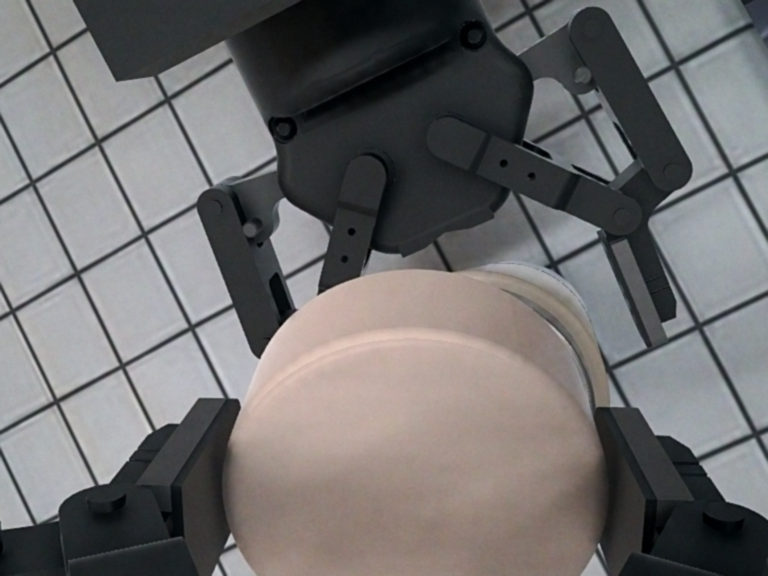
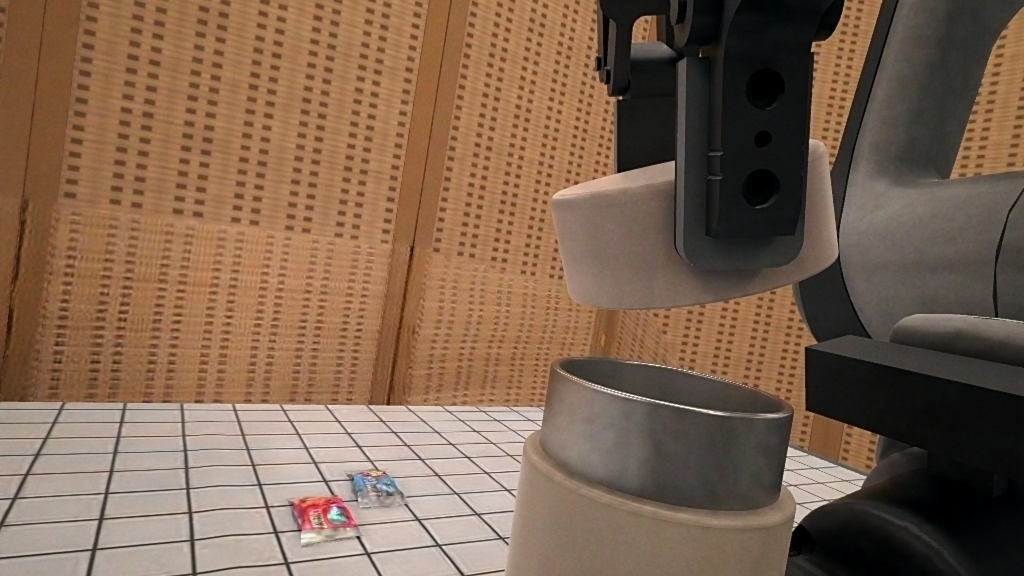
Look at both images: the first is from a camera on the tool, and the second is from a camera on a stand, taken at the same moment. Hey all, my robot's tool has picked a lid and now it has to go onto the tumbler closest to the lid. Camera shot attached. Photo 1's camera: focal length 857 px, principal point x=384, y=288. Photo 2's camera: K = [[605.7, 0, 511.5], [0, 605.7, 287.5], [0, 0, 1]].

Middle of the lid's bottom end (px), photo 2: x=694, y=270

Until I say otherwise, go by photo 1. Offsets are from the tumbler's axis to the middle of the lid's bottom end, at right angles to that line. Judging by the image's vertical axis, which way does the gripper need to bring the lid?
Down

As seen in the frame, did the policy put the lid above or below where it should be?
Above

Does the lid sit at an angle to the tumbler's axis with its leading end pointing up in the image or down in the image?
Up

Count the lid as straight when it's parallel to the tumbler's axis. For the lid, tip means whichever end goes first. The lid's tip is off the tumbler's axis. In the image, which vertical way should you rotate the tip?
Down
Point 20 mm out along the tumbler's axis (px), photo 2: x=680, y=299
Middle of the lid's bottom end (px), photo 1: x=416, y=422
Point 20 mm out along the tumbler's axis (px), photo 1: x=452, y=437
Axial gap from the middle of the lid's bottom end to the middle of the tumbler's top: 27.4 mm
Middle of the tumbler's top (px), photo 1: x=464, y=417
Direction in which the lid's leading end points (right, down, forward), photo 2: [0.22, 0.96, 0.20]
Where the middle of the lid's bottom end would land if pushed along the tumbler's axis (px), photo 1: x=438, y=397

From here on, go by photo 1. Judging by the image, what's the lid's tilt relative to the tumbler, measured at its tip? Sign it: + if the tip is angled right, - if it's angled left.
-8°

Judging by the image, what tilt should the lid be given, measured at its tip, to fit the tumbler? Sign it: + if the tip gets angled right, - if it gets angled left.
8°
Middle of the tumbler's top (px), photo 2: x=667, y=380
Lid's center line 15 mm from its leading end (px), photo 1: x=414, y=469
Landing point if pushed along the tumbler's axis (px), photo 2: x=676, y=378
